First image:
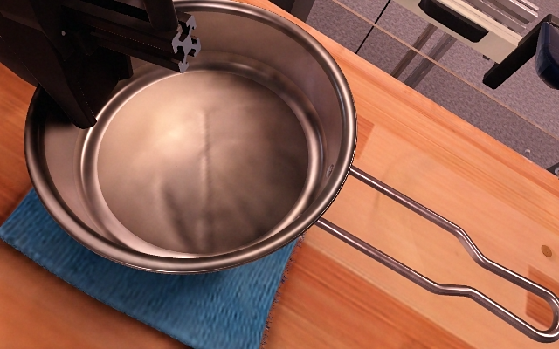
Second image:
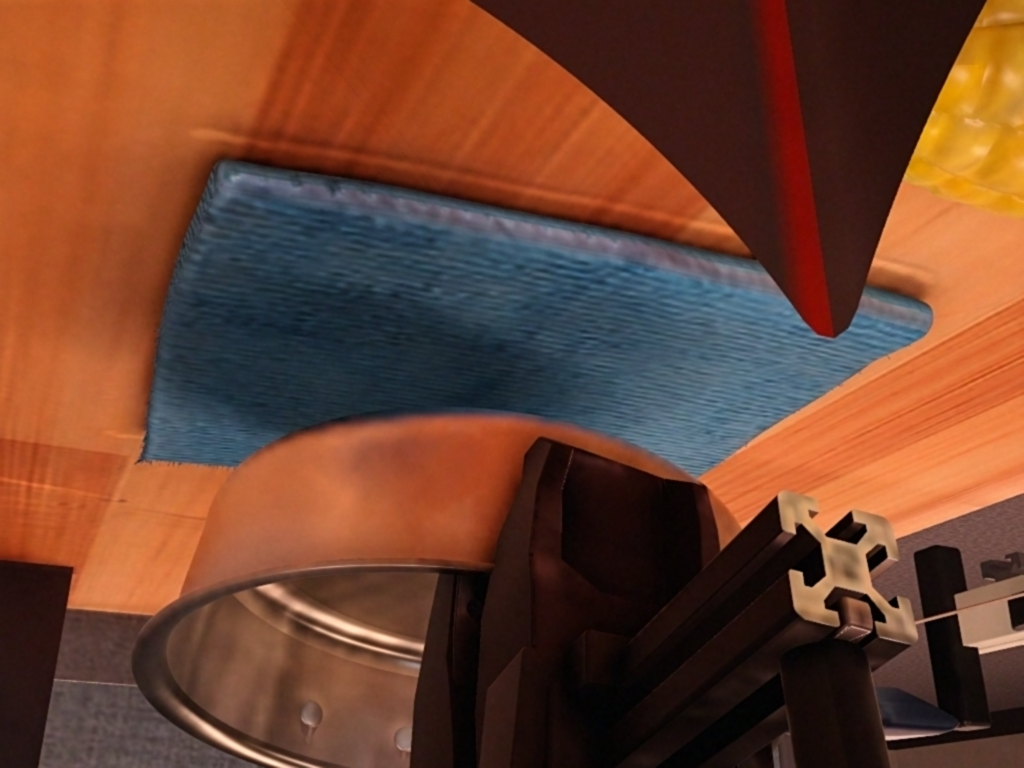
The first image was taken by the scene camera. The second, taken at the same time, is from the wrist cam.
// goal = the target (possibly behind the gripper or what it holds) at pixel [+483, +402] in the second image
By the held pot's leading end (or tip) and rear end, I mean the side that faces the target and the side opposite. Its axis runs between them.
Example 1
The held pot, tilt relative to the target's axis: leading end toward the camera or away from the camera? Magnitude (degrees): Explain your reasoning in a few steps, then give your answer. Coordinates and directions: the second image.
If it were straight, the held pot would be seen about 74° from end-on
It's seen about 62° from end-on
Its rear end leans 74 - 62 = 12° toward the camera, so its leading end points away from the camera
Final answer: 12 degrees away
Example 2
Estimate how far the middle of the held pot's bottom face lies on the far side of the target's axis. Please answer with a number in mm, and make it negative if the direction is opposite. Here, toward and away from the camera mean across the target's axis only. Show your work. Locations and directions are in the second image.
The second image: leading end at (481, 550), target at (483, 402)
The first image: leading end at (206, 153), target at (195, 185)
Let g be the gap along the axis, d the offset away from the second image's camera, and s the offset to the right in the second image
s ≈ -0.1 mm
In the second image it looks 25.0 mm out along the axis: 0.91 g + 0.4 d = 25.0
In the first image it looks 1.1 mm across the axis (right is positive): 1.0 d - 0.02 s = 1.1
Solving: g = 27.0 mm, d = 1.1 mm
Final answer: +1.1
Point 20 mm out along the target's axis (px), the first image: (201, 161)
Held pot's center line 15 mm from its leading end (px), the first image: (201, 131)
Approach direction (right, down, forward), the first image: [-0.29, 0.48, 0.83]
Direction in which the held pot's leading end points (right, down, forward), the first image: [-0.07, 0.44, 0.89]
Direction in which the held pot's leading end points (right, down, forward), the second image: [0.07, -0.79, 0.60]
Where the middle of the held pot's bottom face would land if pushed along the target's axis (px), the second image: (482, 405)
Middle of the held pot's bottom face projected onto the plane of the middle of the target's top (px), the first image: (198, 185)
